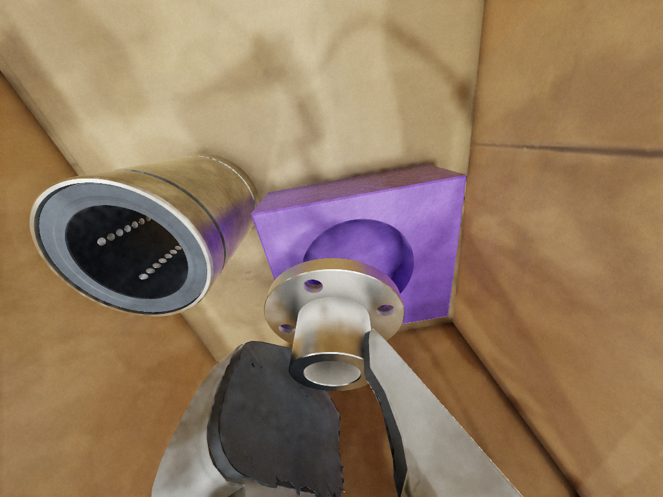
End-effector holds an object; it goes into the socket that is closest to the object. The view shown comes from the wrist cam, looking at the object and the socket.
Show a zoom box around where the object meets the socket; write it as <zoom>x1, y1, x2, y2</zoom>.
<zoom>220, 150, 490, 420</zoom>
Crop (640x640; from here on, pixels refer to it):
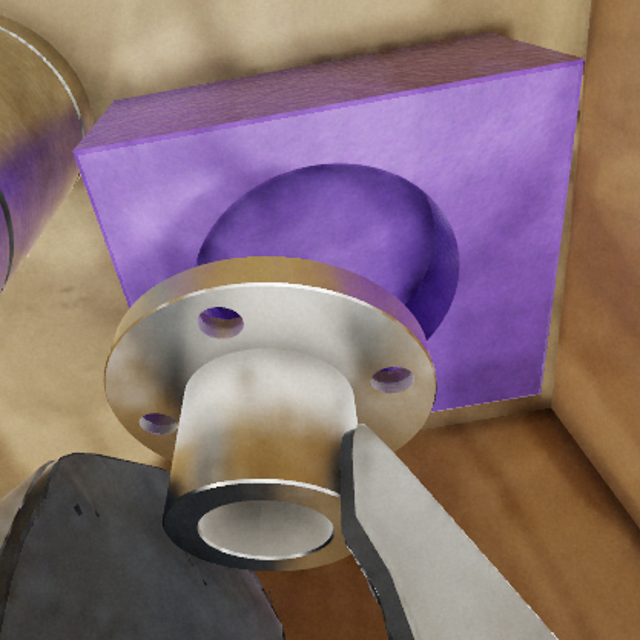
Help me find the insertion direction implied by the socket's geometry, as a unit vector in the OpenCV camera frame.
[-0.06, -0.47, 0.88]
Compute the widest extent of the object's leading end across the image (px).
315
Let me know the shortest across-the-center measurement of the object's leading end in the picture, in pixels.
199
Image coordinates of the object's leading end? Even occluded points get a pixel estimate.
(269, 373)
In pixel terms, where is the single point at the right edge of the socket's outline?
(459, 263)
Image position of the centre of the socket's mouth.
(327, 289)
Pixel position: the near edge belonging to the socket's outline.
(307, 166)
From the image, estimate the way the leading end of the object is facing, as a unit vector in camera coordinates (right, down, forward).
[0.03, -0.61, 0.79]
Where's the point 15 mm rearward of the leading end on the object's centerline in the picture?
(267, 454)
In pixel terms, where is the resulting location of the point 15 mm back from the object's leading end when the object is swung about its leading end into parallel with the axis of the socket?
(276, 443)
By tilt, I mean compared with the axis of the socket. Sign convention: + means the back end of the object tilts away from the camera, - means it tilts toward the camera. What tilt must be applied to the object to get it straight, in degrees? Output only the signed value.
-9
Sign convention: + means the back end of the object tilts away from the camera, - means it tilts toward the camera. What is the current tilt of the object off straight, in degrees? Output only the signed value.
+9
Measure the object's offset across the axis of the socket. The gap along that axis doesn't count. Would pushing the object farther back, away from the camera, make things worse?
No
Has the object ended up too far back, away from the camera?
No
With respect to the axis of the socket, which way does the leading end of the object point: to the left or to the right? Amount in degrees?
7 degrees right
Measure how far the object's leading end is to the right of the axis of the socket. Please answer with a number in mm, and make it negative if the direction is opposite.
-14.4
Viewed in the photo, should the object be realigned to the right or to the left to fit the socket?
Right
